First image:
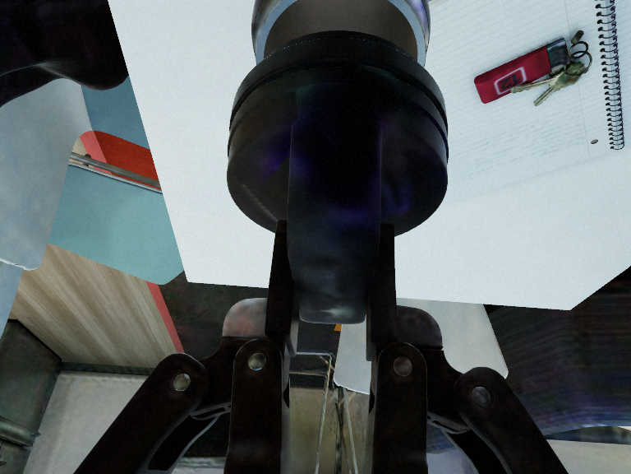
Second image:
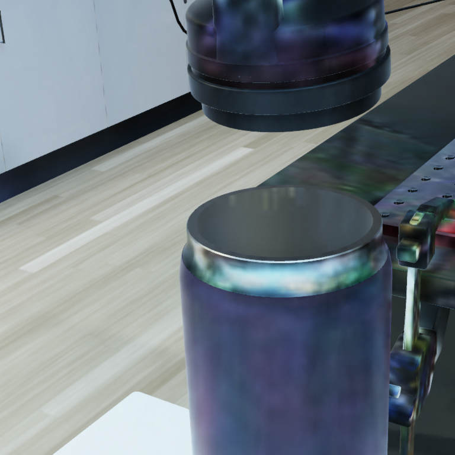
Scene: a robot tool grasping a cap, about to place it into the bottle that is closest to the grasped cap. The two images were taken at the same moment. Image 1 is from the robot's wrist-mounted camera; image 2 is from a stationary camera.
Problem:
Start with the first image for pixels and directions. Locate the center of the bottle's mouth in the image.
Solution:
(340, 65)

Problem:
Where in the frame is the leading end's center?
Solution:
(338, 112)

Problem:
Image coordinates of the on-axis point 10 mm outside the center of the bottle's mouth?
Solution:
(340, 79)

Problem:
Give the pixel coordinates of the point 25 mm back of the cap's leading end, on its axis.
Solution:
(336, 165)

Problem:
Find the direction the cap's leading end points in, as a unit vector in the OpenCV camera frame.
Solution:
[0.05, -0.88, 0.48]

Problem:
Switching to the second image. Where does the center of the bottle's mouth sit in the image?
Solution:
(283, 219)

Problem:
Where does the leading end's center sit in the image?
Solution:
(290, 97)

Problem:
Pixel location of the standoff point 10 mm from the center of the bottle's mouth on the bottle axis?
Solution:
(283, 196)

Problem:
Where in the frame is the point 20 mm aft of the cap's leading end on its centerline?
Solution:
(286, 47)

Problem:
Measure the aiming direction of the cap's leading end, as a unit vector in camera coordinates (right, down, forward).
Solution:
[0.11, 0.88, 0.47]

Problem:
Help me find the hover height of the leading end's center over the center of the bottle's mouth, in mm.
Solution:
47

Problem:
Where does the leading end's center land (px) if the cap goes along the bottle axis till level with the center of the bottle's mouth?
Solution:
(293, 208)

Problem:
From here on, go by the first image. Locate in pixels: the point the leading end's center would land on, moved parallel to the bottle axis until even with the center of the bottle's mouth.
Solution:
(338, 41)

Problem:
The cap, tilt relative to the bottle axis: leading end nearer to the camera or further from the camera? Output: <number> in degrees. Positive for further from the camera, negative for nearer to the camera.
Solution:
-6

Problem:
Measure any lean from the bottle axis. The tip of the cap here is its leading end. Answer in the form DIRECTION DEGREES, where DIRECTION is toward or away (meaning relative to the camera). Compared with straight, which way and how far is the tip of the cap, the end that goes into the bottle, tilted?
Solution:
toward 6

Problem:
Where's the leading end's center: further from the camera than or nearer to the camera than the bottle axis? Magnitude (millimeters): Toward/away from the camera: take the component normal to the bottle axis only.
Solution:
12 mm nearer

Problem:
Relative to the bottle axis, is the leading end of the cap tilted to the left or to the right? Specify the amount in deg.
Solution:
1 degree right

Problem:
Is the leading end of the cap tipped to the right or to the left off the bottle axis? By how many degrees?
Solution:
1 degree right

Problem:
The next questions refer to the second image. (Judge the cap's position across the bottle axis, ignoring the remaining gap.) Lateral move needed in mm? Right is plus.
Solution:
-4 mm

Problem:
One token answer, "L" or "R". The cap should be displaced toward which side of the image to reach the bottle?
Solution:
L

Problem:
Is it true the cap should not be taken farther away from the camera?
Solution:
Yes

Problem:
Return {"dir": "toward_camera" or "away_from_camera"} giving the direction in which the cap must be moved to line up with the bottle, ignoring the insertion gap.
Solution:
{"dir": "toward_camera"}

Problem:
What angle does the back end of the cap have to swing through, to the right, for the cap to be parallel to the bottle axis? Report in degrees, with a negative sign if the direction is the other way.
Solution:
3

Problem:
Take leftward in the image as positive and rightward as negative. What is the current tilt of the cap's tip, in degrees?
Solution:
-3°
